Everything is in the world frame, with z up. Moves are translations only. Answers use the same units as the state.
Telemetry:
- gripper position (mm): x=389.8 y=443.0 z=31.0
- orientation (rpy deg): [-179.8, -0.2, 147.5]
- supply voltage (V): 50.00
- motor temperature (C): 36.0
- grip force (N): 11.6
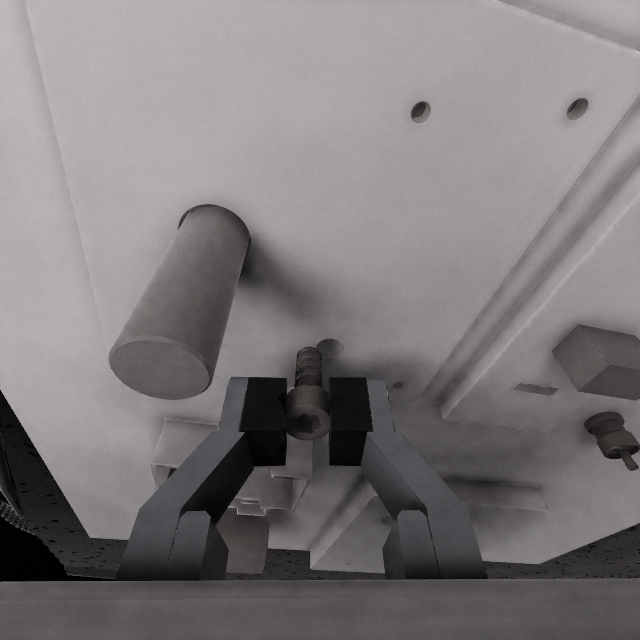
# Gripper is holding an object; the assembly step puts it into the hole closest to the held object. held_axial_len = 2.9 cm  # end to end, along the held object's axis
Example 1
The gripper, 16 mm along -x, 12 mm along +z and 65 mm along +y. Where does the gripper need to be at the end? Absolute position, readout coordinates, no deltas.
x=373.8 y=508.0 z=43.0
